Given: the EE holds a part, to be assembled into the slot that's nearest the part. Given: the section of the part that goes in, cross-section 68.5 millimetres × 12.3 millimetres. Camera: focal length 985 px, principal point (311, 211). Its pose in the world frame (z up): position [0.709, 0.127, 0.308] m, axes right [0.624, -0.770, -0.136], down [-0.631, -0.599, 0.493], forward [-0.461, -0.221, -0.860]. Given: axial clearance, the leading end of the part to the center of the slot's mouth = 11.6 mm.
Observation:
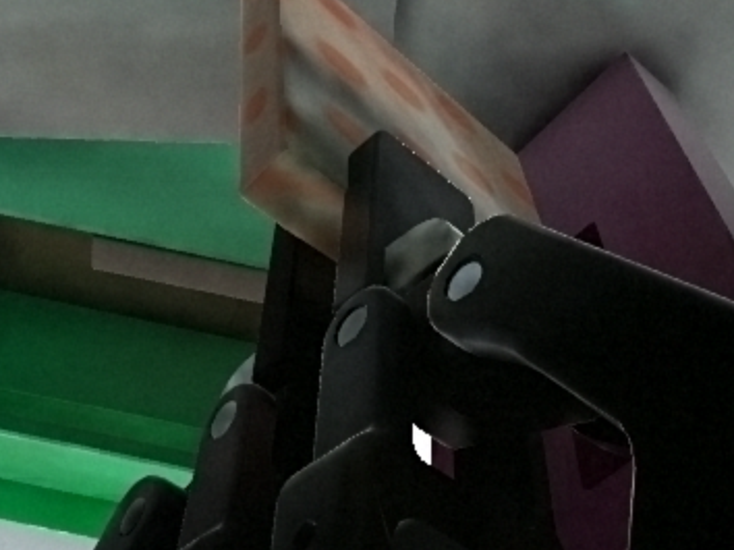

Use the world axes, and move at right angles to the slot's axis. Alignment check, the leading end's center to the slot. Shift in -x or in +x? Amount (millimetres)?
2.8 mm +x

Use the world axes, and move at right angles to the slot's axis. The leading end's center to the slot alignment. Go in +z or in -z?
+z

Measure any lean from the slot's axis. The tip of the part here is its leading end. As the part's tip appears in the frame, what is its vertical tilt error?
Tip tilted up

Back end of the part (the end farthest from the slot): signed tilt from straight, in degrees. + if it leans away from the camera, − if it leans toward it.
-14°

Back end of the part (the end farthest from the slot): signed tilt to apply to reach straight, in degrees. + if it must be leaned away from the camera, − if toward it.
14°

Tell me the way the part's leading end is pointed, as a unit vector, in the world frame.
[-0.05, -0.97, -0.25]

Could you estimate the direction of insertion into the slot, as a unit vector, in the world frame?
[0.00, -1.00, 0.00]

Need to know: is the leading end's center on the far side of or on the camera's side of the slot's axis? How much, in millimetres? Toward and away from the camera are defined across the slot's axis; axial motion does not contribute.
13.8 mm to the far side

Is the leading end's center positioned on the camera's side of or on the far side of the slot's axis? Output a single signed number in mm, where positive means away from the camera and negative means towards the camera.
13.8

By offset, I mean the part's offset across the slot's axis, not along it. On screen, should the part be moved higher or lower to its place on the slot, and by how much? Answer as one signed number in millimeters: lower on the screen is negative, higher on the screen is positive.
-2.8 mm

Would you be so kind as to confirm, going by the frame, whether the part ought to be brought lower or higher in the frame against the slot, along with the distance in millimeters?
Lower, 2.8 mm

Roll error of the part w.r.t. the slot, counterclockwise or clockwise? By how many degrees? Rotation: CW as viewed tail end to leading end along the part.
4 degrees clockwise
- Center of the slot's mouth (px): (590, 336)
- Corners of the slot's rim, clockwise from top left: (538, 268), (594, 219), (665, 435), (584, 494)
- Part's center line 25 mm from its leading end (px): (448, 211)
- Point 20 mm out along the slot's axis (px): (515, 275)
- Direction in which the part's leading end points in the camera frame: [0.75, 0.49, 0.45]
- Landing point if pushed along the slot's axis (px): (572, 303)
